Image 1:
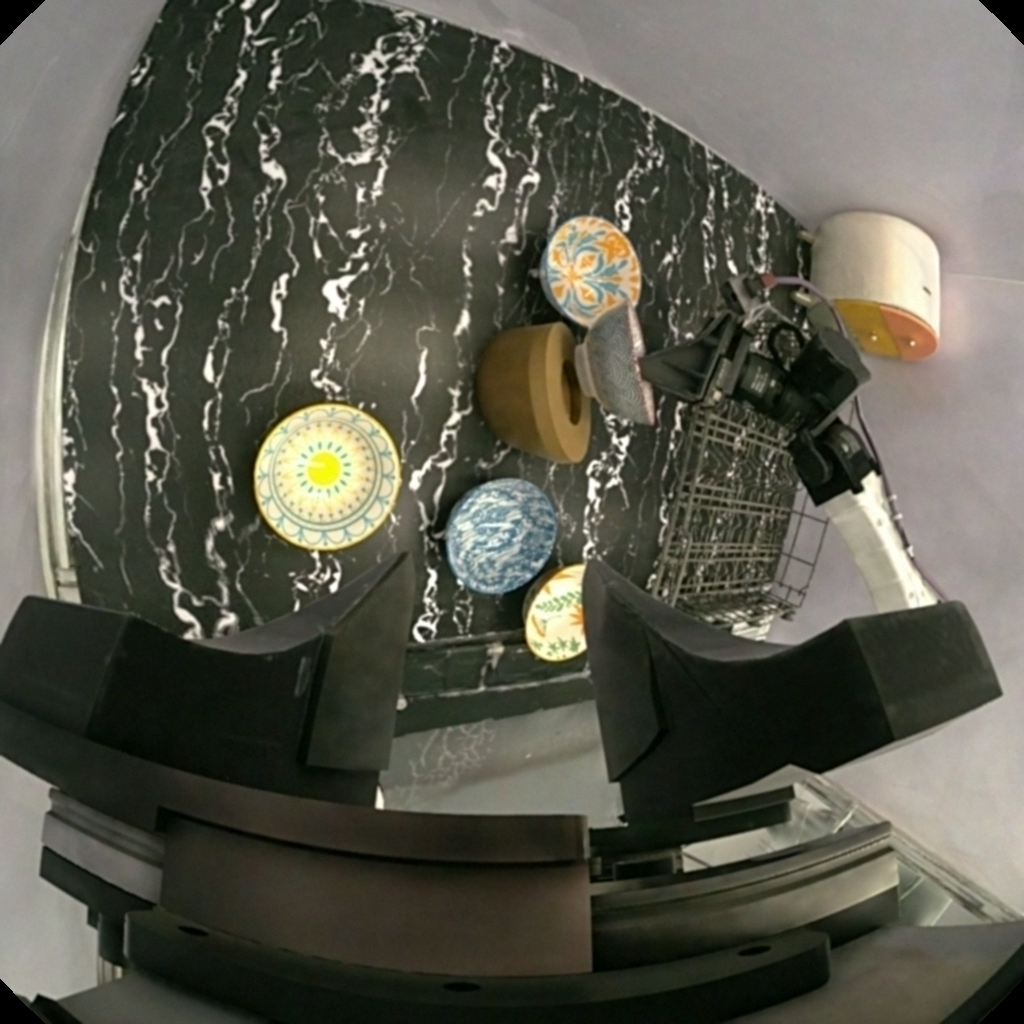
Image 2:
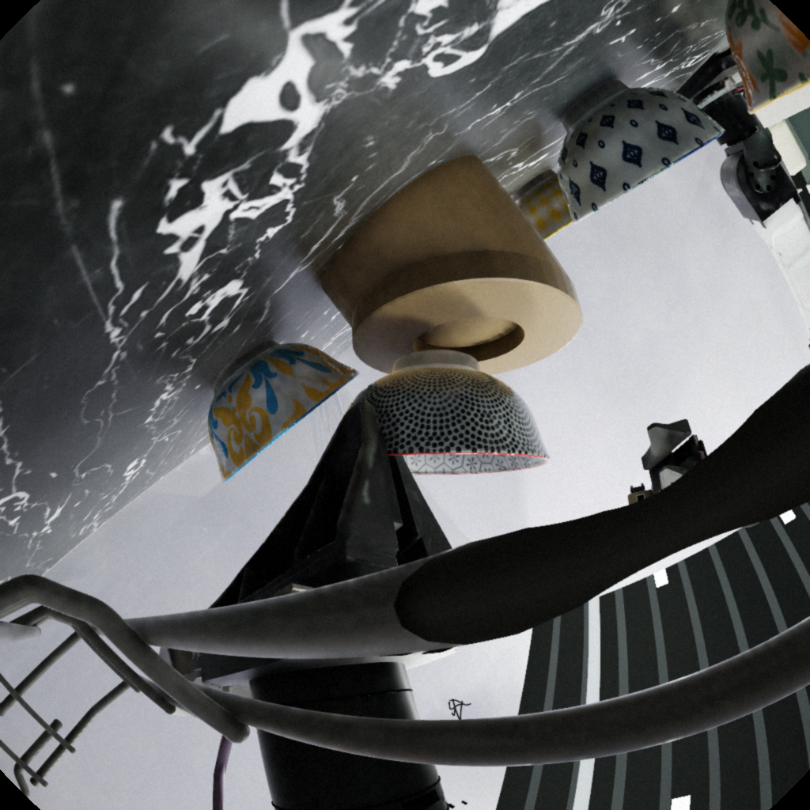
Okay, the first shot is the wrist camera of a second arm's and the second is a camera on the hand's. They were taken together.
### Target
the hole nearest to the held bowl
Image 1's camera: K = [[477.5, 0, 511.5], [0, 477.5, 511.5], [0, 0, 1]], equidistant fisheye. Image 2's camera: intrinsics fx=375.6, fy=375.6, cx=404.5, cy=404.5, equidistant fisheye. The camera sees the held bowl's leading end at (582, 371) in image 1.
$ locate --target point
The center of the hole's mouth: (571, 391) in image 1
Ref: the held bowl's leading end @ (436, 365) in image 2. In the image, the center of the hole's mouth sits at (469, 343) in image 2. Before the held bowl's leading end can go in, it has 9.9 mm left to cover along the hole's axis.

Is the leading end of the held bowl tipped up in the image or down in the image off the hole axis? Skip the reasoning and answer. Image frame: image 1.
Down
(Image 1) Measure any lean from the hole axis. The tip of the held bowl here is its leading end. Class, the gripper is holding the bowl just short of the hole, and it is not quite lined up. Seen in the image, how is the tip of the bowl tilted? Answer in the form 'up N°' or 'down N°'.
down 3°
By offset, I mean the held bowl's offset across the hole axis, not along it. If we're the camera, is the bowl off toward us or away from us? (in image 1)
away from us
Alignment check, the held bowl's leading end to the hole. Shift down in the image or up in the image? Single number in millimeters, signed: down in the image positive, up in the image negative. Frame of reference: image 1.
+18.0
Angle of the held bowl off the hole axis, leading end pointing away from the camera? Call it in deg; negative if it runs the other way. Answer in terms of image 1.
-3
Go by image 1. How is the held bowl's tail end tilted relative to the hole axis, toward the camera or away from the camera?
Away
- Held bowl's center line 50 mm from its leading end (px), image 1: (634, 362)
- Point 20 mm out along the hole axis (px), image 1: (592, 389)
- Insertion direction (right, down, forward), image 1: [-0.91, 0.03, 0.42]
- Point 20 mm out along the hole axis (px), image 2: (474, 376)
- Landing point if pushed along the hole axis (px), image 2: (434, 349)
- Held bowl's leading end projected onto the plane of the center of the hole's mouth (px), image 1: (572, 372)
